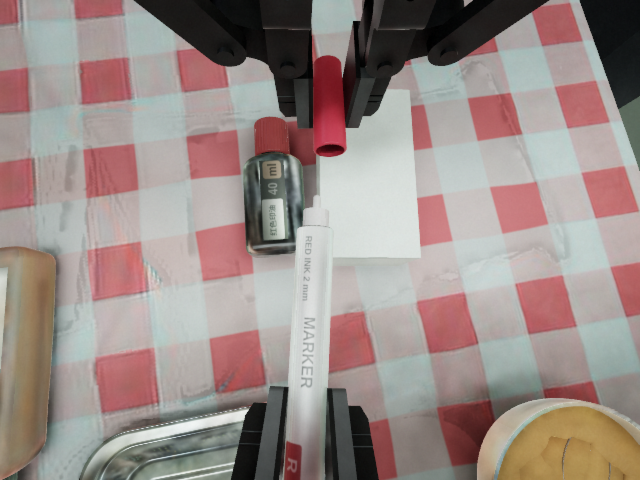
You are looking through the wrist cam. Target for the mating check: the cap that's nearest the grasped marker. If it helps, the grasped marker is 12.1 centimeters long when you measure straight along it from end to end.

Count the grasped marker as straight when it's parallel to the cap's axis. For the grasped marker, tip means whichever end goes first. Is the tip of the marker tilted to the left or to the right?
The tip is tilted to the right.
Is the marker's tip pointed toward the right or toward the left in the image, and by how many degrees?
Toward the right, 4.2°
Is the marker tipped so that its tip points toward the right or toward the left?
Its tip points toward the right.
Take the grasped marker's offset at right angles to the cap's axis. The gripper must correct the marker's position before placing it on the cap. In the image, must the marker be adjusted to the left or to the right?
To the right
